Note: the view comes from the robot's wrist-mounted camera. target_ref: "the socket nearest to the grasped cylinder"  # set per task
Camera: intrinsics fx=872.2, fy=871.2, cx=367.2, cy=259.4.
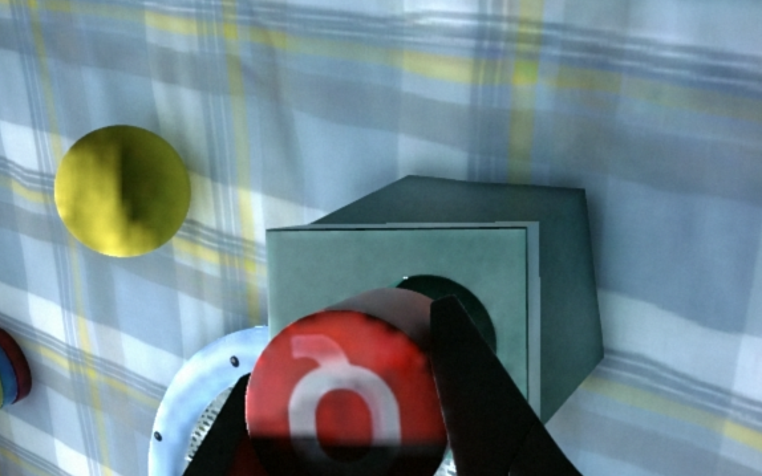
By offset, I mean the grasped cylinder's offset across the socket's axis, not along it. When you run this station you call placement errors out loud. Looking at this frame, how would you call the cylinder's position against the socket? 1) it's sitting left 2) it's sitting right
2

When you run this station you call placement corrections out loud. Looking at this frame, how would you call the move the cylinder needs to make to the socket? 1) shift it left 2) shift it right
1

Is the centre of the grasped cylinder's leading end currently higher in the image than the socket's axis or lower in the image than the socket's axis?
Higher

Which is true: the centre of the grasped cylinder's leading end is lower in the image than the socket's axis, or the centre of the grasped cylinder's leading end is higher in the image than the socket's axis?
Higher

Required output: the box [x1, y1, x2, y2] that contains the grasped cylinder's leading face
[310, 287, 479, 458]

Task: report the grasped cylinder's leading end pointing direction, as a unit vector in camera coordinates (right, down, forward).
[0.27, -0.08, 0.96]

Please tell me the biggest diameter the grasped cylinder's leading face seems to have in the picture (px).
175 px

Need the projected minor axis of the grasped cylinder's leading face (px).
164 px

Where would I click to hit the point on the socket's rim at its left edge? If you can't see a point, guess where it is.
[359, 340]

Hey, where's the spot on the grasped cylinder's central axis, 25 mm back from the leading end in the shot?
[350, 409]

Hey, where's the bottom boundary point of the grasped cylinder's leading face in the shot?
[392, 458]

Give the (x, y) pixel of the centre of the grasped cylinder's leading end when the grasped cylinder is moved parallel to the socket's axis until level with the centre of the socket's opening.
[452, 324]

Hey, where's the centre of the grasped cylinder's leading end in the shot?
[392, 373]

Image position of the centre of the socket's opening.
[426, 344]

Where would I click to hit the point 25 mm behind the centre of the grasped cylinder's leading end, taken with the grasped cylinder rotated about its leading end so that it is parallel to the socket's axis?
[349, 409]

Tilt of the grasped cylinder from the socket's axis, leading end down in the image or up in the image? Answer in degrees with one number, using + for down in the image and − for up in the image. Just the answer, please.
0

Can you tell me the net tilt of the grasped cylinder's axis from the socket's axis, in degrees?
0°
